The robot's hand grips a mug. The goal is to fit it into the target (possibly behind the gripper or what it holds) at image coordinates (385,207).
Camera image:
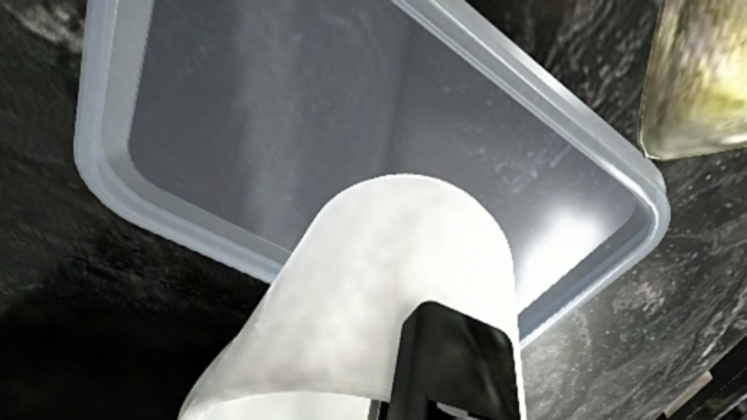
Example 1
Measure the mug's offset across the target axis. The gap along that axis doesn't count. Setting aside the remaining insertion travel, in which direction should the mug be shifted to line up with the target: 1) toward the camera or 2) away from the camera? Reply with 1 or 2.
1

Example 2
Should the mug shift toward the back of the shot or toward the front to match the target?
Toward the front

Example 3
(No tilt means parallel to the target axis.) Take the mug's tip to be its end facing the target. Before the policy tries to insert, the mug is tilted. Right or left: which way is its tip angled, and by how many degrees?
Right, 4 degrees

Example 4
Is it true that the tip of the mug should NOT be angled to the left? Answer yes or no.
no

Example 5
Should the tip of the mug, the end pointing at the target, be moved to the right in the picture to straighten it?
No

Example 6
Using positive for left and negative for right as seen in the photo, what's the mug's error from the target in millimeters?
-14.2 mm

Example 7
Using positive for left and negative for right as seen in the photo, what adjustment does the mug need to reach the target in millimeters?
+14.2 mm

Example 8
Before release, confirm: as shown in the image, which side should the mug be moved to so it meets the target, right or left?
Left
